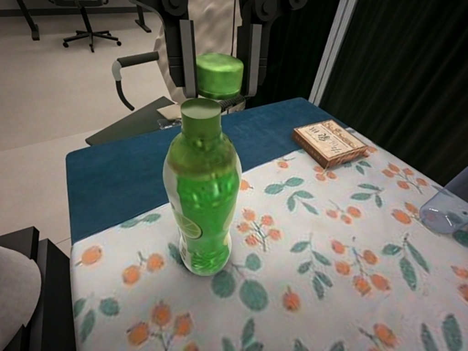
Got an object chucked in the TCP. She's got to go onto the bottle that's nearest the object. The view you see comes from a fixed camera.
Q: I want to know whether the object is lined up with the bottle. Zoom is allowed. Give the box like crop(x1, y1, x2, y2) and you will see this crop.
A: crop(140, 40, 250, 150)
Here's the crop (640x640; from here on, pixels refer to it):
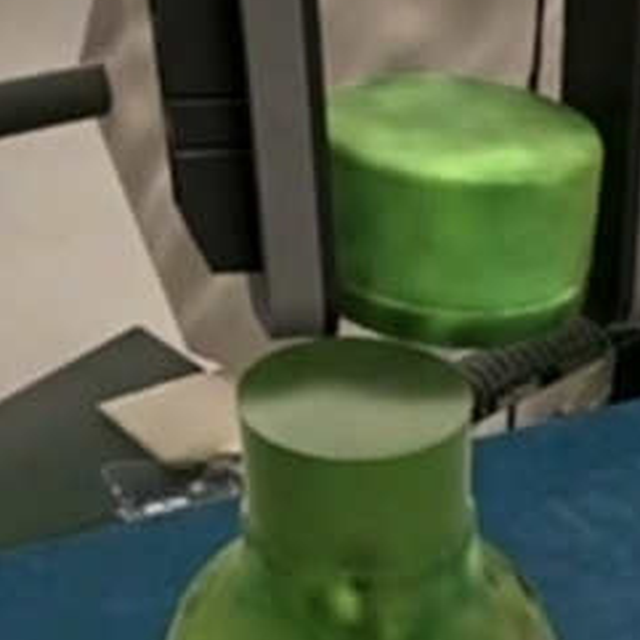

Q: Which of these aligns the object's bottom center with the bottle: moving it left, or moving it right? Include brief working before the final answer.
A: Bottom at (449, 284), bottle at (355, 392)
Gap along the axis ≈ 7.5 mm
Pushed straight on, it lands at (447, 349)
Its miss has a component of 92.5 px right
Scale that way ≈ 9.09 px/mm
Offset = 92.5 / 9.09 = 10.2 mm
Answer: left

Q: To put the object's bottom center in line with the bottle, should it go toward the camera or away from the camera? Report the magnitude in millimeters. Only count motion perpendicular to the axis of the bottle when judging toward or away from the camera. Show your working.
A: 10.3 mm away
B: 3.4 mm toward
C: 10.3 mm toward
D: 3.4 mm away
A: Bottom at (449, 284), bottle at (355, 392)
Gap along the axis ≈ 7.5 mm
Pushed straight on, it lands at (447, 349)
Its miss has a component of 46.5 px away from the camera
Scale that way ≈ 4.52 px/mm
Offset = 46.5 / 4.52 = 10.3 mm
Answer: C

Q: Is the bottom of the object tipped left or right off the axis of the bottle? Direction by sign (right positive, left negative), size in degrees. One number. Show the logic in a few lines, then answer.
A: Bottom at (449, 284)
10 mm back along its center line: (454, 190)
If it were straight, that would be at (450, 190)
The difference has a component of 3.4 px right
At about 9.63 px/mm, that's 3.4 / 9.63 = 0.4 mm
Its top leans asin(0.4 / 10) = 2° that way, so its bottom points left
Answer: -2
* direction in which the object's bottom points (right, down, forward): [-0.11, 0.70, 0.71]
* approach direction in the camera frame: [-0.07, 0.69, 0.72]
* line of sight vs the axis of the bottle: 61°
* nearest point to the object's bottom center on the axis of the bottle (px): (353, 326)
